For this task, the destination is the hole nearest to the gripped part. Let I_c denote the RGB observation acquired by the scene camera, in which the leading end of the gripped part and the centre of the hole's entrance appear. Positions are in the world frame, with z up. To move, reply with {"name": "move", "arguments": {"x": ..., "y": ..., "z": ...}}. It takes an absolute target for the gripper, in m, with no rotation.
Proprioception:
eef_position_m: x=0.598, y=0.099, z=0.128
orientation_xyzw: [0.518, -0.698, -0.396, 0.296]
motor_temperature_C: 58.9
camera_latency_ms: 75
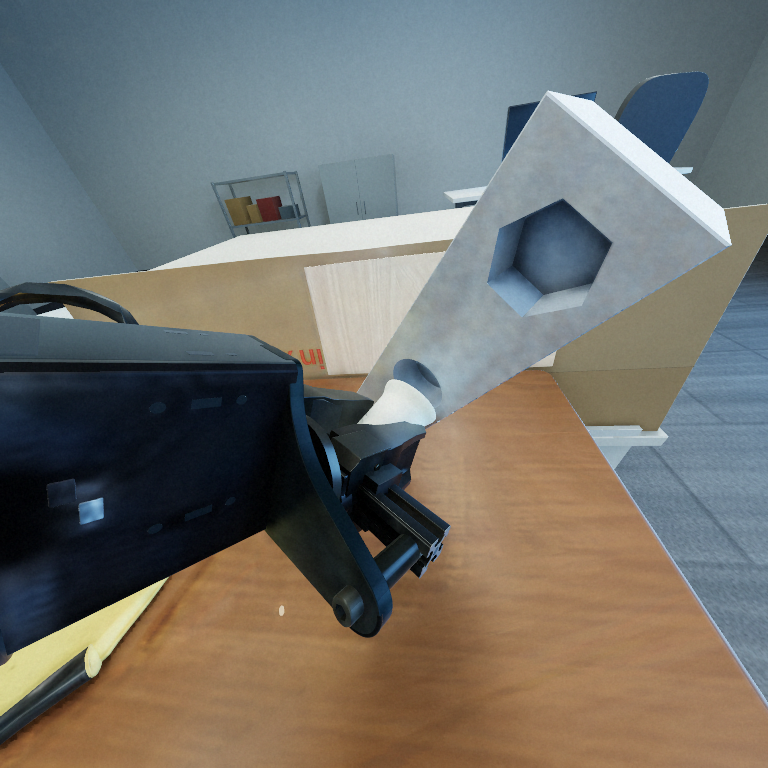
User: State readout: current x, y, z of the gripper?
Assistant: x=0.598, y=0.099, z=0.128
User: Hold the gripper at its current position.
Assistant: {"name": "move", "arguments": {"x": 0.598, "y": 0.099, "z": 0.128}}
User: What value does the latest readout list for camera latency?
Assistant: 75 ms
